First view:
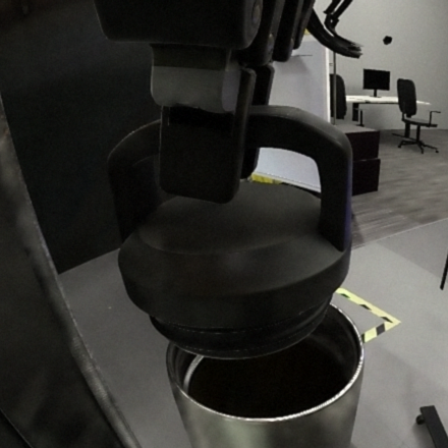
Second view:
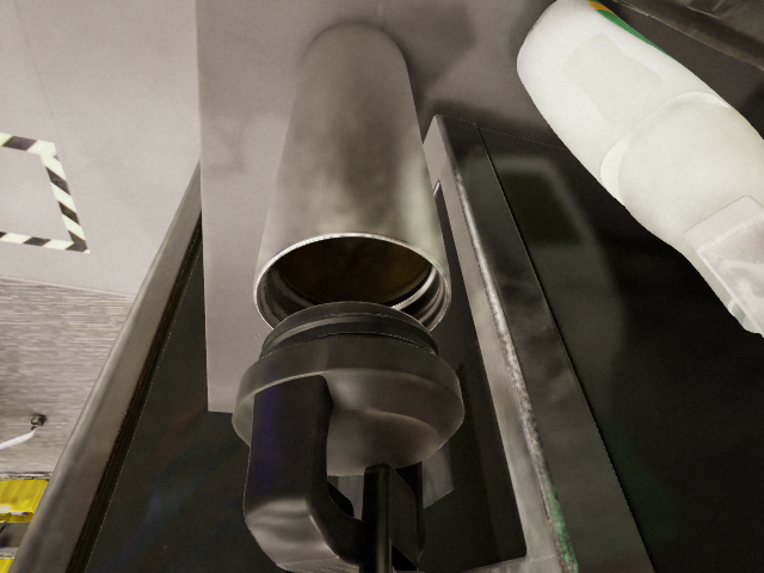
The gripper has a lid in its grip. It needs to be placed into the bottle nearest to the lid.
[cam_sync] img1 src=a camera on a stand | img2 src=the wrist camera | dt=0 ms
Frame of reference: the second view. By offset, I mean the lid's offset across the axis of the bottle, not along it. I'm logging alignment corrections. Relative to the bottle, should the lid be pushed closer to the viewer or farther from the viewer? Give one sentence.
It should be pushed closer to the viewer.
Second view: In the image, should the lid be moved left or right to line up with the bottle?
Right
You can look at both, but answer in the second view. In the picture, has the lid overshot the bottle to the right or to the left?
It has overshot to the left.
